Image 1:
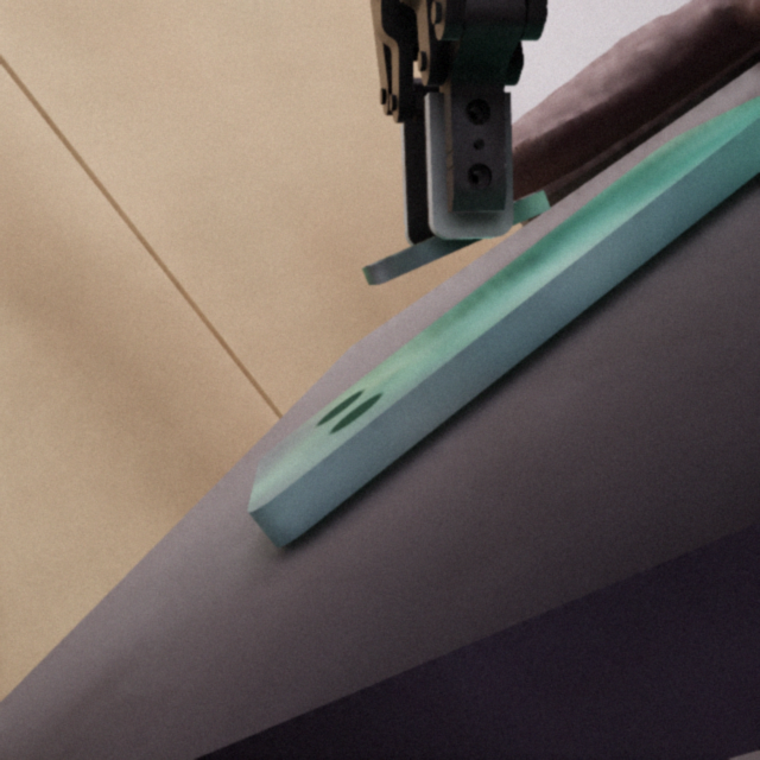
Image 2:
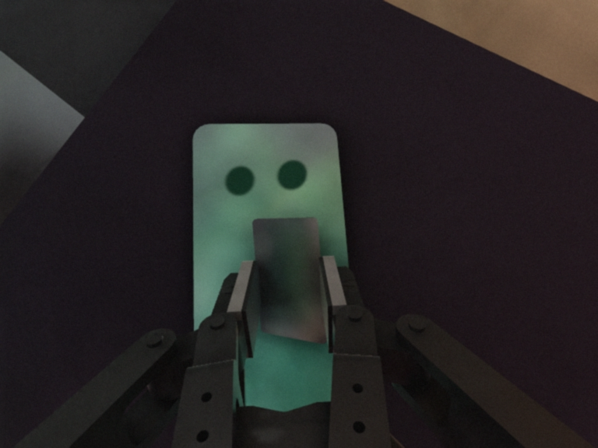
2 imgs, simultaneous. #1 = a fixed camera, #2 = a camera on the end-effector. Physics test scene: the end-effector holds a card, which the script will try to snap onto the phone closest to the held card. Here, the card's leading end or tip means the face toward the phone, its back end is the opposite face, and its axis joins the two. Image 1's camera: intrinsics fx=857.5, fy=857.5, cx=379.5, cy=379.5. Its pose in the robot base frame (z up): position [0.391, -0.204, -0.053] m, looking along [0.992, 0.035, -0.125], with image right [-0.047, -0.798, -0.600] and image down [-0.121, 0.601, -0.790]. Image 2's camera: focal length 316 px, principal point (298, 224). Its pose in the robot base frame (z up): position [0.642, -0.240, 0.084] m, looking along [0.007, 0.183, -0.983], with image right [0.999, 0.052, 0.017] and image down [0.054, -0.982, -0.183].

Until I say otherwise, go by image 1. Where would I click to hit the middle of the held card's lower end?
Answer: (465, 244)
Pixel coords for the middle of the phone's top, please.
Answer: (500, 290)
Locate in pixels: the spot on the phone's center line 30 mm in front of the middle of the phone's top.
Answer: (436, 203)
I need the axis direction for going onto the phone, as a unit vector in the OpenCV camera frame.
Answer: [0.60, 0.79, 0.13]
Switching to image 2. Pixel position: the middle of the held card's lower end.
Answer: (290, 279)
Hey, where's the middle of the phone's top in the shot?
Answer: (272, 276)
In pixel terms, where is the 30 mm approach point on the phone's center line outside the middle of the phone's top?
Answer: (267, 275)
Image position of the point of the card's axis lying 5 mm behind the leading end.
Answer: (289, 281)
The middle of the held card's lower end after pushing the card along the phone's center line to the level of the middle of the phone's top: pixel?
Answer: (290, 279)
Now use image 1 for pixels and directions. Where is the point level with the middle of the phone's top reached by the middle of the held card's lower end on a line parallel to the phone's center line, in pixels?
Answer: (496, 288)
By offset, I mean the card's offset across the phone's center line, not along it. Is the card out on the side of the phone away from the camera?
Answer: Yes
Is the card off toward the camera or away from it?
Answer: away
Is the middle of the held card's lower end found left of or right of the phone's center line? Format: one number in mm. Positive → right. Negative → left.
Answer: -0.4
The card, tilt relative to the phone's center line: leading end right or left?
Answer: Left
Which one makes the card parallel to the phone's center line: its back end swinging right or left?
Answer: Left
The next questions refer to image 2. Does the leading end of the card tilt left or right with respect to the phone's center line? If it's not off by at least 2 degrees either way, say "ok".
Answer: ok
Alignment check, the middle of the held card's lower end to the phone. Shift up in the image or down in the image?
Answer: Up
